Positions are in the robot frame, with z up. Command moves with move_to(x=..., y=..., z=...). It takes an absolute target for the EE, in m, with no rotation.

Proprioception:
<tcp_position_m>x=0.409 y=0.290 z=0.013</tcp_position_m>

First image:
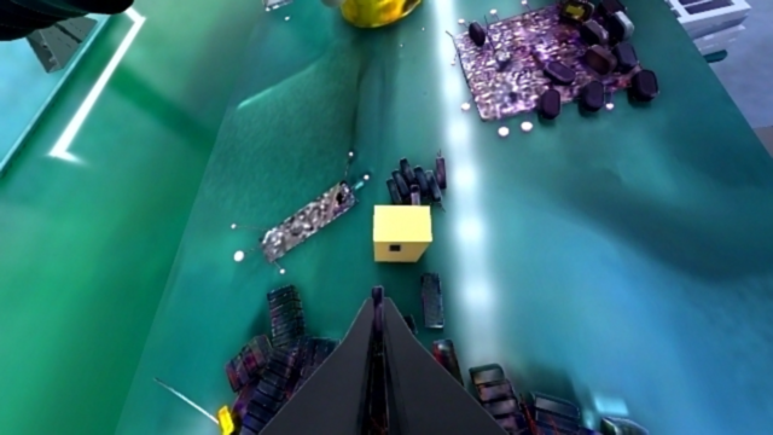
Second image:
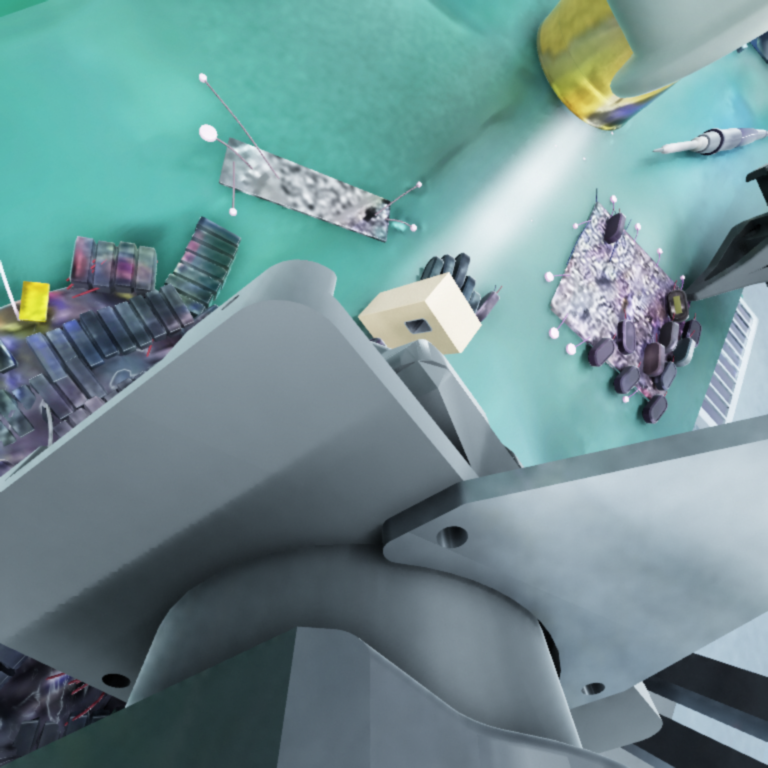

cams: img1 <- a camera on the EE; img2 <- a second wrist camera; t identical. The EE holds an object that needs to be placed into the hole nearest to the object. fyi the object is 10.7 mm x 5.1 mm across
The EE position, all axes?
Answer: x=0.409 y=0.290 z=0.013
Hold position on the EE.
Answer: move_to(x=0.409, y=0.290, z=0.013)
